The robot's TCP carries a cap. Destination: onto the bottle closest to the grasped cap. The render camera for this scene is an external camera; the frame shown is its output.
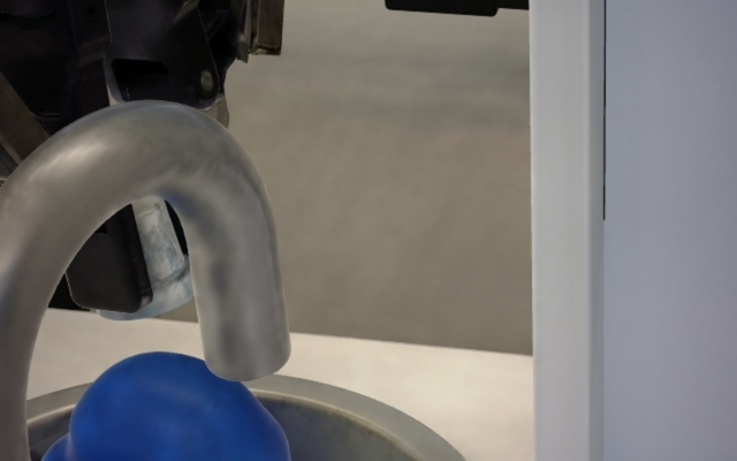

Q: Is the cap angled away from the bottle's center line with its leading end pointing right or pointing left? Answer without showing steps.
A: Right

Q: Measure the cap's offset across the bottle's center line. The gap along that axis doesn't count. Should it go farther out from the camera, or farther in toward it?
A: Farther in toward the camera, 2.5 mm.

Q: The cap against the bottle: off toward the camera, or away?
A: away

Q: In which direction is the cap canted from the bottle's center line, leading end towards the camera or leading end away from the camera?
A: Towards

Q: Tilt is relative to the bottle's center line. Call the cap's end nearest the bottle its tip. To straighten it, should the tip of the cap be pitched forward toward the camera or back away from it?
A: The tip should be pitched back away from the camera.

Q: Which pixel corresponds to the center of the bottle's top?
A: (159, 364)

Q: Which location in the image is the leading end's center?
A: (147, 298)

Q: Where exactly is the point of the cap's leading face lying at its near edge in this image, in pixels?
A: (148, 318)

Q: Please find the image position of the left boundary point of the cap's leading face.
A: (96, 311)

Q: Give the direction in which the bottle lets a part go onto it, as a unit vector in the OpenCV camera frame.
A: [0.03, 0.88, 0.48]

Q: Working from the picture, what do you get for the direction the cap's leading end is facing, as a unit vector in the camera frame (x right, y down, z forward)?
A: [0.21, 0.91, 0.35]

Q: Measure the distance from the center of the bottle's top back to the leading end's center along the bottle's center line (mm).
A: 17.3 mm

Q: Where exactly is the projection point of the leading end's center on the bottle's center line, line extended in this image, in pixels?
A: (154, 303)

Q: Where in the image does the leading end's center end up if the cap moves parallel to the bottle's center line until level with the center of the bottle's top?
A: (153, 360)
